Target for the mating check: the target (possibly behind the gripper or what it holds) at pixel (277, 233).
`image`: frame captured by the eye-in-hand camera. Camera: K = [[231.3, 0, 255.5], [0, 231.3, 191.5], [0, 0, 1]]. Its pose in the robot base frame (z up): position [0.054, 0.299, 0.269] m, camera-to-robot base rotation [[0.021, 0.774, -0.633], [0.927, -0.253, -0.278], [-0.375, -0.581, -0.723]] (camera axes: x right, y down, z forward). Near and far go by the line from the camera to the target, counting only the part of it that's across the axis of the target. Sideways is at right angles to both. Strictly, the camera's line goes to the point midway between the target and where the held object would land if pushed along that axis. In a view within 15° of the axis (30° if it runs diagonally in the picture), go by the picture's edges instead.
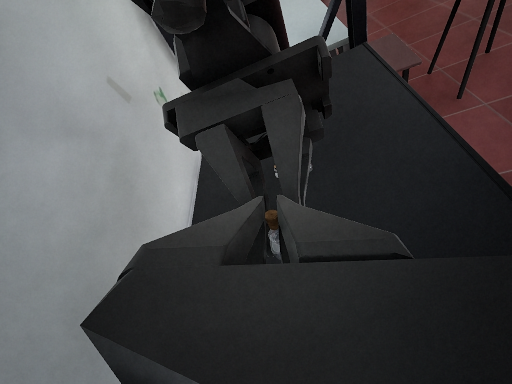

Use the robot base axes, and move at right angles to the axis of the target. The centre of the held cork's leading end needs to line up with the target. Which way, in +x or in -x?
+x

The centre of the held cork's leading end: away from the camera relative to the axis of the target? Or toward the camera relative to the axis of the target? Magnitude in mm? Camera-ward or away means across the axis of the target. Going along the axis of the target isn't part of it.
2.9 mm away

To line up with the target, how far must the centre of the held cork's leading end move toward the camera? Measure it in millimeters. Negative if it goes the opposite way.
2.9

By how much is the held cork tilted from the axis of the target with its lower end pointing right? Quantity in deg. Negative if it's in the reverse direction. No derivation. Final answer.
-10.7

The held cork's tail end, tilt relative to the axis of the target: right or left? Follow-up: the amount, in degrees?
10.7° right

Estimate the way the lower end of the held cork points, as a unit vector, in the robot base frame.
[0.23, -0.10, -0.97]

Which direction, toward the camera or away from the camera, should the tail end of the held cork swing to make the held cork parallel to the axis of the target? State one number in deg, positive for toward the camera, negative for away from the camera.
9.6

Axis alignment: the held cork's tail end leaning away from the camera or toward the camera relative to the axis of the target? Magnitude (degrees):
9.6° away

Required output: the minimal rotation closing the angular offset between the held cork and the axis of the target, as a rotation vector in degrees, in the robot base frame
[6, 13, 0]

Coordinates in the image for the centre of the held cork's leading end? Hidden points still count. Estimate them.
(275, 227)

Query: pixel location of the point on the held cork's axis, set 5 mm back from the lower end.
(273, 220)

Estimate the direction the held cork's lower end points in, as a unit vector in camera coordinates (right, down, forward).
[0.28, 0.76, 0.58]

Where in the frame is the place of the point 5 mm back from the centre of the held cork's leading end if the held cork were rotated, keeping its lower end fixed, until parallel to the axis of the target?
(272, 222)

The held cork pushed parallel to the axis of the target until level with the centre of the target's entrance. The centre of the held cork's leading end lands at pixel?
(275, 228)
